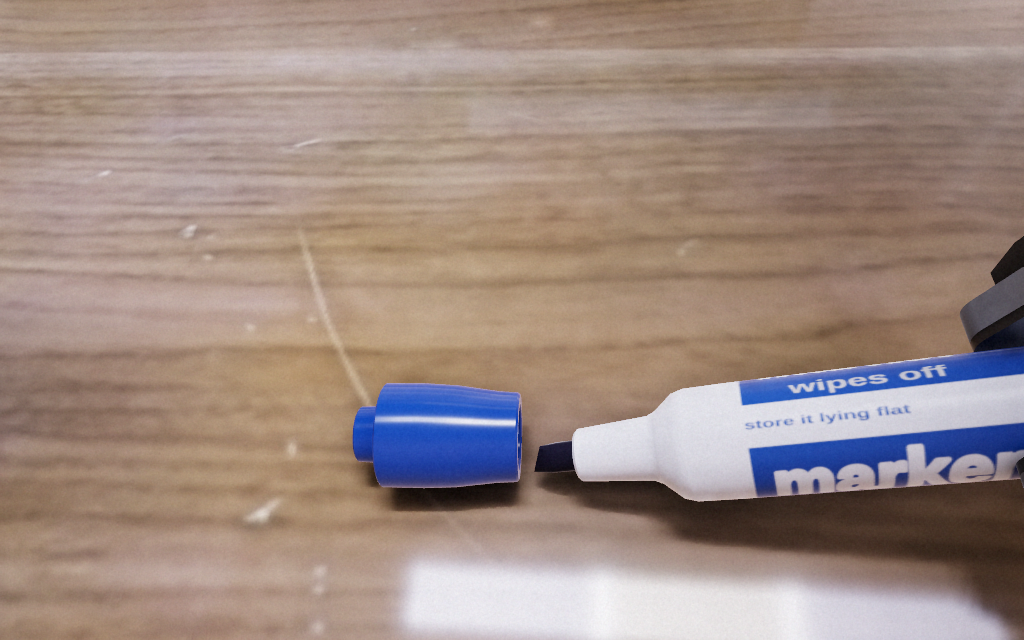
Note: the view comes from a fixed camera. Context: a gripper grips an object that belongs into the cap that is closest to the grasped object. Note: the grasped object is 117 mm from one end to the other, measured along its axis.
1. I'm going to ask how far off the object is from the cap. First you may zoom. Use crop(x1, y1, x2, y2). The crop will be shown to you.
crop(480, 310, 740, 570)
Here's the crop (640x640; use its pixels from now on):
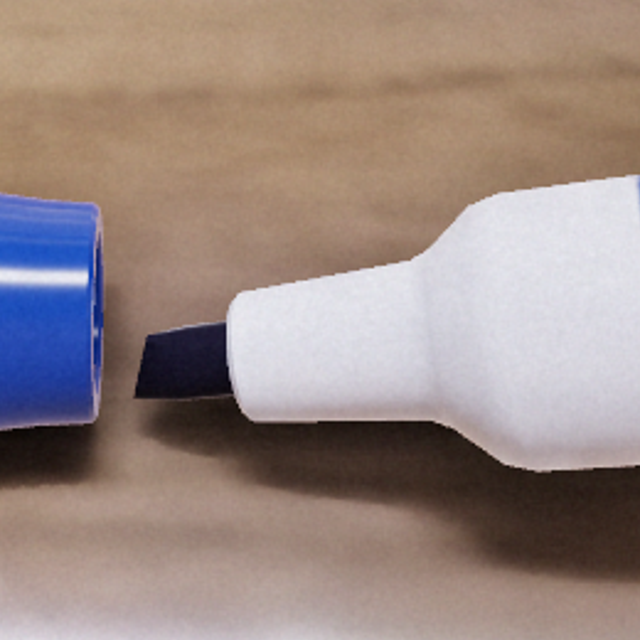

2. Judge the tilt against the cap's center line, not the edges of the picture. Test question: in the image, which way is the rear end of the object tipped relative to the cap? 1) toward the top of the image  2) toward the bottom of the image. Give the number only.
1

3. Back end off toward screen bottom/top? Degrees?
Toward screen top, 6°

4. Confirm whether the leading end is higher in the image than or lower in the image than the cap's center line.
lower

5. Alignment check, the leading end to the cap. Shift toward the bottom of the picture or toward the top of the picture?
up

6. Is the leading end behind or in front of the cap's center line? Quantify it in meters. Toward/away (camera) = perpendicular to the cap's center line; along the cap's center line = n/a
Unclear from this view: somewhere between 0.0080 m in front and 0.0040 m behind. I'd look again from closer, or from another side.

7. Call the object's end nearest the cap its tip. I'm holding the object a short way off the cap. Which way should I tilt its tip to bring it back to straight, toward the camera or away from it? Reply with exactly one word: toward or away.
toward

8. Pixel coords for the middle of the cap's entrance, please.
(98, 312)

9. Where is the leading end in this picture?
(127, 380)

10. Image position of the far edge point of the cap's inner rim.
(102, 313)

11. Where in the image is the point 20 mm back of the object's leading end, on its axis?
(409, 353)

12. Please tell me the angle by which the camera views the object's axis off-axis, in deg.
72

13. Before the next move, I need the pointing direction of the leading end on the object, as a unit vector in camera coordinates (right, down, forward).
[-0.94, 0.16, 0.31]

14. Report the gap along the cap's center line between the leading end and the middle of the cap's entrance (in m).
0.0021

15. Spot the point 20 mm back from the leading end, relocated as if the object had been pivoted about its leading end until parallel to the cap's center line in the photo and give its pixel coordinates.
(413, 385)

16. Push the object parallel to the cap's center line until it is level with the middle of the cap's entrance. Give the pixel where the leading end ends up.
(98, 379)

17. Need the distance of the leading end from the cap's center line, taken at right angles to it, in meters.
0.0049
